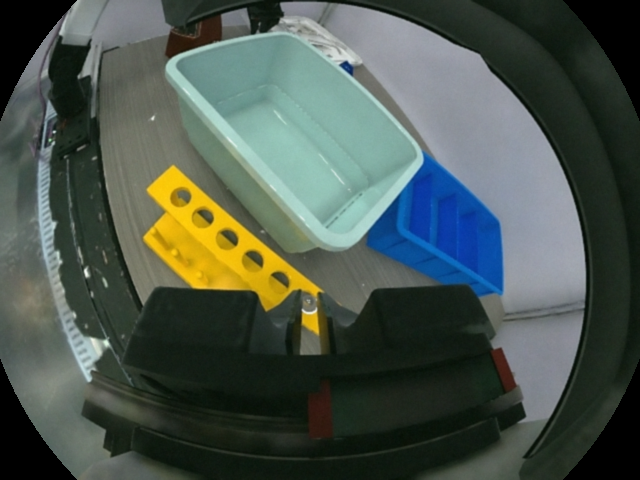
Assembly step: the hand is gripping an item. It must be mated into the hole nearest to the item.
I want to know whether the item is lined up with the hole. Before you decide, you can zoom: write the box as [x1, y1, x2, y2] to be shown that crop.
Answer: [260, 250, 360, 350]
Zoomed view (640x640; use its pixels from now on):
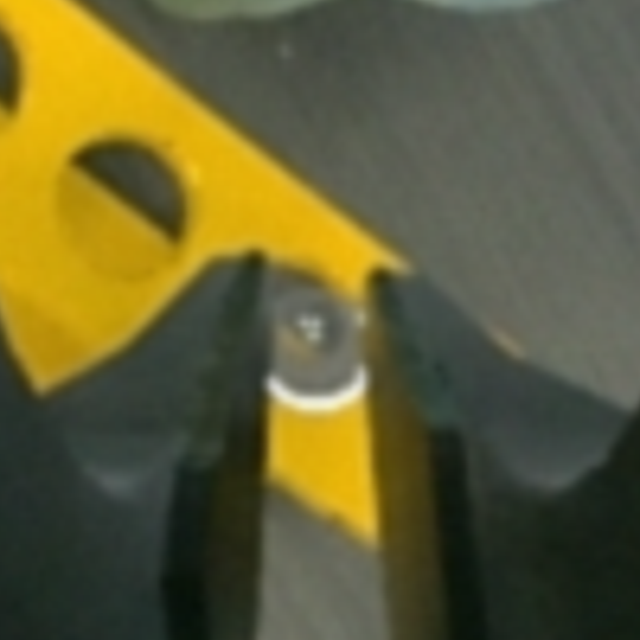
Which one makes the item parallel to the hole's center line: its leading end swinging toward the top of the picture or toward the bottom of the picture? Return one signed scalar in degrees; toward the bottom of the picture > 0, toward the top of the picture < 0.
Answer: 2
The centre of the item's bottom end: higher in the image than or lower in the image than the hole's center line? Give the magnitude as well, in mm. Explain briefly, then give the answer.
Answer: Leading end at (310, 327), hole at (296, 330)
Gap along the axis ≈ 5.1 mm
Pushed straight in, it lands at (298, 328)
Its miss has a component of 2.4 px toward the top of the picture
Scale that way ≈ 6.58 px/mm
Offset = 2.4 / 6.58 = 0.4 mm
Answer: 0.4 mm higher
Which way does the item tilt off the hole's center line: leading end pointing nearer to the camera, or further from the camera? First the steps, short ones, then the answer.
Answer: Leading end at (310, 327)
50 mm back along its center line: (313, 339)
If it were straight, that would be at (461, 313)
The difference has a component of 139.1 px nearer to the camera
At about 7.91 px/mm, that's 139.1 / 7.91 = 17.6 mm
Its tail end leans asin(17.6 / 50) = 21° that way, so its leading end points further from the camera
Answer: further
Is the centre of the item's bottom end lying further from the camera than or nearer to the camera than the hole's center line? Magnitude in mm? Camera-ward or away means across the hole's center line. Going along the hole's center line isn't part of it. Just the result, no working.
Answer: 0.2 mm further
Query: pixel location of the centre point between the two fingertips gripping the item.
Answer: (313, 244)
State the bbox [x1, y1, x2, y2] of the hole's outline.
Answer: [228, 259, 363, 401]
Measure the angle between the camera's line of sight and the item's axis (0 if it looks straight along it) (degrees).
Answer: 2
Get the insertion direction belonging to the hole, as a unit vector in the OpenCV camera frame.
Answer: [-0.40, 0.27, 0.88]
